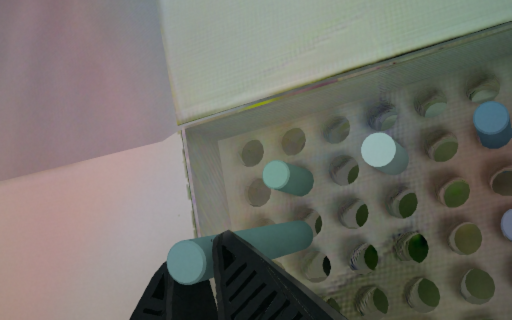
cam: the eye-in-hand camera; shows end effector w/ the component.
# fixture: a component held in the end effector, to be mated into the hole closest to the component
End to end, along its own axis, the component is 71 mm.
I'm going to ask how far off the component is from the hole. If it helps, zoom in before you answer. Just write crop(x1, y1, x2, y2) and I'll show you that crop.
crop(250, 200, 350, 300)
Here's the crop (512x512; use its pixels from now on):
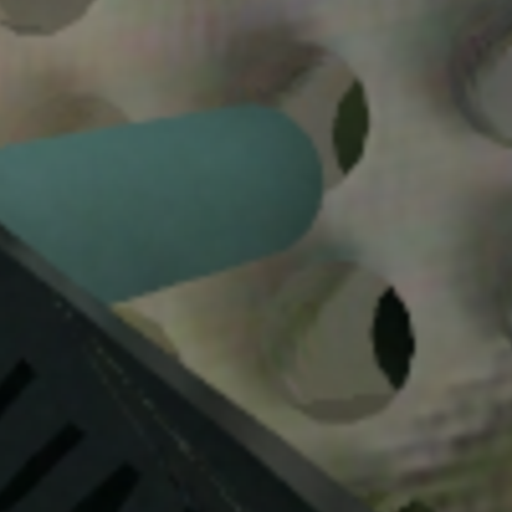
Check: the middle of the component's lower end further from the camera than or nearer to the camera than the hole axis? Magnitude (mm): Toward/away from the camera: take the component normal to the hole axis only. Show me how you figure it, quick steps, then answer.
Leading end at (249, 181), hole at (294, 119)
Gap along the axis ≈ 0.7 mm
Pushed straight in, it lands at (254, 181)
Its miss has a component of 33.9 px further from the camera
Scale that way ≈ 16.9 px/mm
Offset = 33.9 / 16.9 = 2.0 mm
So: 2.0 mm further
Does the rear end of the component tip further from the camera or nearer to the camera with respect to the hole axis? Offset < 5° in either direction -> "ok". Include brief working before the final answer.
If it were straight, the component would be seen about 20° from end-on
It's seen about 17° from end-on
Its rear end leans 20 - 17 = 3° nearer to the camera, so its leading end points further from the camera
So: ok
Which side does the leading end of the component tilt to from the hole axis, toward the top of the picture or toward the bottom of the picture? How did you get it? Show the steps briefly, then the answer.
Leading end at (249, 181)
30 mm back along its center line: (67, 225)
If it were straight, that would be at (31, 164)
The difference has a component of 56.5 px toward the bottom of the picture
At about 21.5 px/mm, that's 56.5 / 21.5 = 2.6 mm
Its rear end leans asin(2.6 / 30) = 5° that way, so its leading end points toward the top of the picture
So: up
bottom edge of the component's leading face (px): (244, 258)
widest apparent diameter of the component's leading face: 155 px
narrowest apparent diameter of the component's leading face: 145 px
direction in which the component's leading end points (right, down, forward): [0.35, 0.05, 0.94]
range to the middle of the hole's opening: 17.4 cm
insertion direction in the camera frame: [0.41, 0.14, 0.90]
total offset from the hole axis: 4.1 mm
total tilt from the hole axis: 6°
